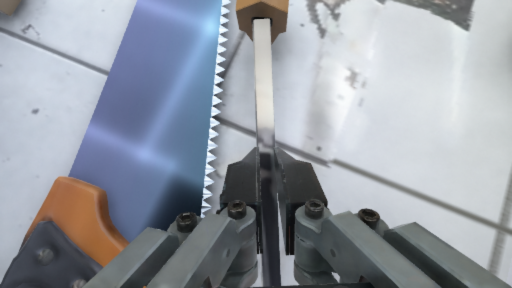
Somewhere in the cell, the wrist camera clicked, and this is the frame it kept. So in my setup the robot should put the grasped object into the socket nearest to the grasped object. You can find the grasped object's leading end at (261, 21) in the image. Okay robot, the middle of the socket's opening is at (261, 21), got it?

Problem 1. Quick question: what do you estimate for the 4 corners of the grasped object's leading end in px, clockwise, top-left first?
(253, 17), (270, 18), (268, 25), (252, 24)
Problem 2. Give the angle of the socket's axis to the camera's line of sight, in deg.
54°
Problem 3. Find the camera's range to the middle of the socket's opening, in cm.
17.3 cm
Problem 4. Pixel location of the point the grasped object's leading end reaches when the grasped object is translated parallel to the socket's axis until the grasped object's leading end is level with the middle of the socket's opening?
(261, 14)
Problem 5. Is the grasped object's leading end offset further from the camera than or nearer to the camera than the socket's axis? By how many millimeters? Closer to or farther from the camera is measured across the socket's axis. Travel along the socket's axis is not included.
nearer, 6 mm
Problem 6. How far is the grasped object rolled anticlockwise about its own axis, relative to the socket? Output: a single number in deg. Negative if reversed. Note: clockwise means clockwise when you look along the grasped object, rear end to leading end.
-8
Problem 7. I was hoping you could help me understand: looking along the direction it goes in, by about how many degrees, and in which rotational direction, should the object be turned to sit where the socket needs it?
8° counterclockwise
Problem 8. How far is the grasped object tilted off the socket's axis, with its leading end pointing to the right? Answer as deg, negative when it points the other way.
-7
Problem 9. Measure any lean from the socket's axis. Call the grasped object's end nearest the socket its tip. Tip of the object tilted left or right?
Left
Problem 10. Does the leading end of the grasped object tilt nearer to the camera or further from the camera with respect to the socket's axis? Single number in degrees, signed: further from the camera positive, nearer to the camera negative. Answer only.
-2
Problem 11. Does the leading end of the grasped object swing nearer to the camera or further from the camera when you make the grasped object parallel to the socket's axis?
further
